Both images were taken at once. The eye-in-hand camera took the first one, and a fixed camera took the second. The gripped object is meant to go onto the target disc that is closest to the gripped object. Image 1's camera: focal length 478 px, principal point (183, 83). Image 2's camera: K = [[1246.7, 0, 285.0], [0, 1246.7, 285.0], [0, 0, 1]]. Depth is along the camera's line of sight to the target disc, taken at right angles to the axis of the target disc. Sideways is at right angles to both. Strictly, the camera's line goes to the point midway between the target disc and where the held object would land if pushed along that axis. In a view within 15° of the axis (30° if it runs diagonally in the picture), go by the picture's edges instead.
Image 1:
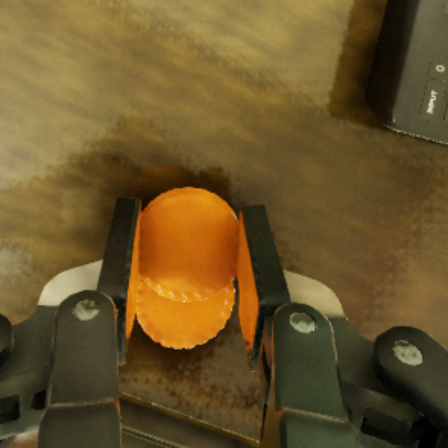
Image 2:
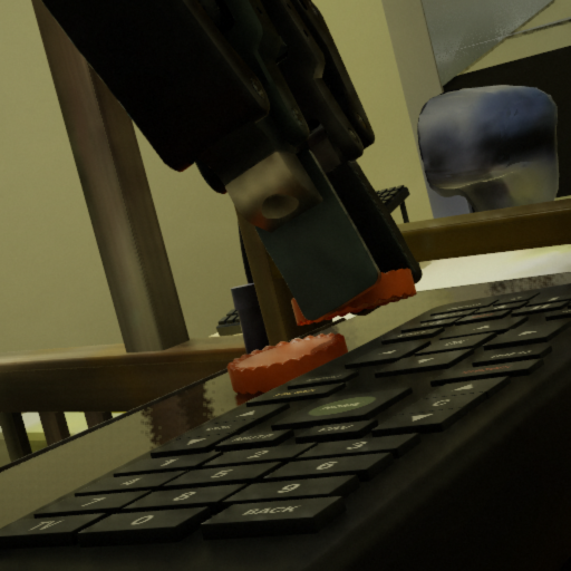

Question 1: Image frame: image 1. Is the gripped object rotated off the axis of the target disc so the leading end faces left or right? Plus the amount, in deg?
Right, 10.9°
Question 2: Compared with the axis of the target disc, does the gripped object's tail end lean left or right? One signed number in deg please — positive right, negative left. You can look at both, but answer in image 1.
-10.9
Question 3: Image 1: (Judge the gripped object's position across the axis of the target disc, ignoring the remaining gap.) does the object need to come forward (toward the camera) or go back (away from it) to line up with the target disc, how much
back, 19.8 mm
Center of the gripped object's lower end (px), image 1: (188, 238)
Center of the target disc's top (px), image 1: (186, 299)
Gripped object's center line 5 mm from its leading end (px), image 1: (188, 246)
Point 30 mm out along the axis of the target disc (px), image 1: (208, 356)
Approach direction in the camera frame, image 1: [-0.19, -0.03, 0.98]
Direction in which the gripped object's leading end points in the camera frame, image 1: [0.00, -0.09, 1.00]
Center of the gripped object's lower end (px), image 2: (357, 310)
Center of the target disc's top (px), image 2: (285, 350)
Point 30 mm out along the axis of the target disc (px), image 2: (256, 240)
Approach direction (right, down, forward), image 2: [0.25, 0.96, 0.11]
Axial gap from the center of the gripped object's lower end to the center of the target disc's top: 6.3 mm
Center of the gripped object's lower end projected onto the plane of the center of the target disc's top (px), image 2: (363, 333)
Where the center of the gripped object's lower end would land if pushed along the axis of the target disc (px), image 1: (183, 231)
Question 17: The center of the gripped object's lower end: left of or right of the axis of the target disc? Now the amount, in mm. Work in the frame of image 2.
Right, 20.7 mm
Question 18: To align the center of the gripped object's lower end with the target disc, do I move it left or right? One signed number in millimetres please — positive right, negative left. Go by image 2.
-20.7
